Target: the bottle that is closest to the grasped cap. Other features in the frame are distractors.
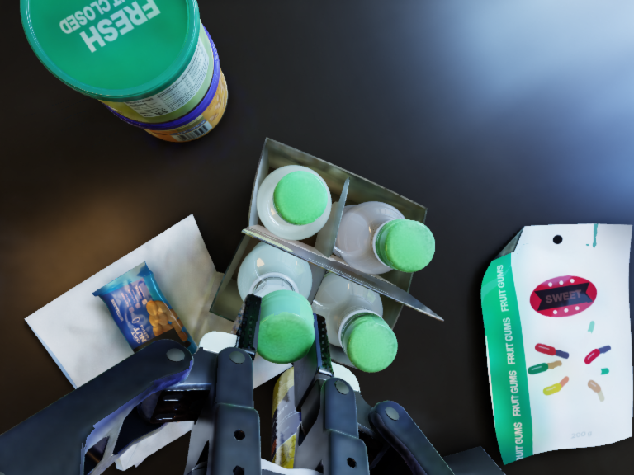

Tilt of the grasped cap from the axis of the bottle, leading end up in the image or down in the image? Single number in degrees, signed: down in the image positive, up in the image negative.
-17
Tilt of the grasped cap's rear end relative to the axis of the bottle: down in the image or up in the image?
down
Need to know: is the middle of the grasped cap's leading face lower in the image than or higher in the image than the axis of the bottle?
lower
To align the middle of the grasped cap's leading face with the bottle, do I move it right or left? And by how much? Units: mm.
5 mm left
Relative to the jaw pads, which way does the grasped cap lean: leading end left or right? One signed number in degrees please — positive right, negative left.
0
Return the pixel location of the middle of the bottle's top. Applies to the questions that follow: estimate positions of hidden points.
(273, 305)
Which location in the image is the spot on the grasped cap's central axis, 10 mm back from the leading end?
(283, 328)
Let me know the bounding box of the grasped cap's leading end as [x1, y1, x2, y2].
[253, 289, 312, 340]
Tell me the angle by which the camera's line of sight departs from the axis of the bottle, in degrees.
14
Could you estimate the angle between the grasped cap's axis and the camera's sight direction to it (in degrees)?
32
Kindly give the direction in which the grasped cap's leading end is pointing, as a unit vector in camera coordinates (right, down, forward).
[-0.10, -0.35, 0.93]
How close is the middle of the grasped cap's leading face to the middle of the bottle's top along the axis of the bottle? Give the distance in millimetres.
Hard to tell when looking along the axis: probably 10 to 29 mm. A side view would settle it.
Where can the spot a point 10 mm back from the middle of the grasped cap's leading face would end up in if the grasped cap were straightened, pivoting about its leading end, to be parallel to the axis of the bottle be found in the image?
(283, 321)
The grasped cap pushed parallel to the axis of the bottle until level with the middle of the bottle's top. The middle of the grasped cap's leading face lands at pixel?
(282, 308)
